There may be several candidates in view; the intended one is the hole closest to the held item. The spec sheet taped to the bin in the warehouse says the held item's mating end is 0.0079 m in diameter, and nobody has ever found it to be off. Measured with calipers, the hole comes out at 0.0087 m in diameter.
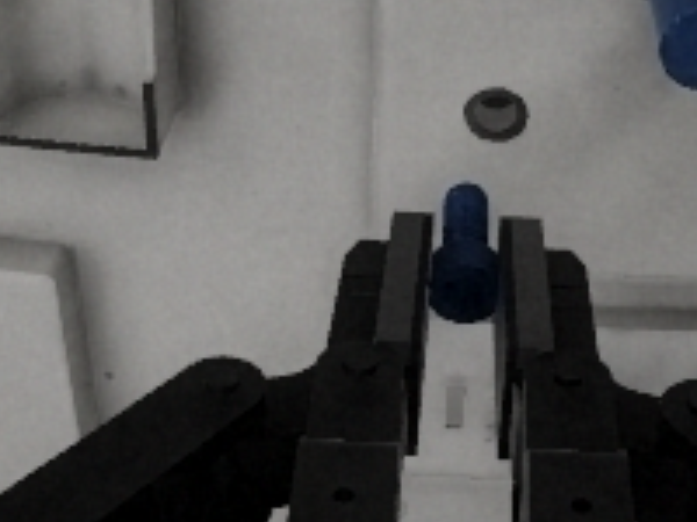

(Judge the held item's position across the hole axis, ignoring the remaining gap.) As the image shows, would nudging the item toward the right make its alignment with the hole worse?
No
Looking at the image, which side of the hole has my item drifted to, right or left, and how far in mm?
Left, 5.1 mm
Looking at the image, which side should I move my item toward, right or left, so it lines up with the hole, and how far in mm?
Right, 5.1 mm
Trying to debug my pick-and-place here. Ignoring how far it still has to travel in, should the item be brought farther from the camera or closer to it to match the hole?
Farther
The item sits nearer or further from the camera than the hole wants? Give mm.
Nearer, 1.6 mm.
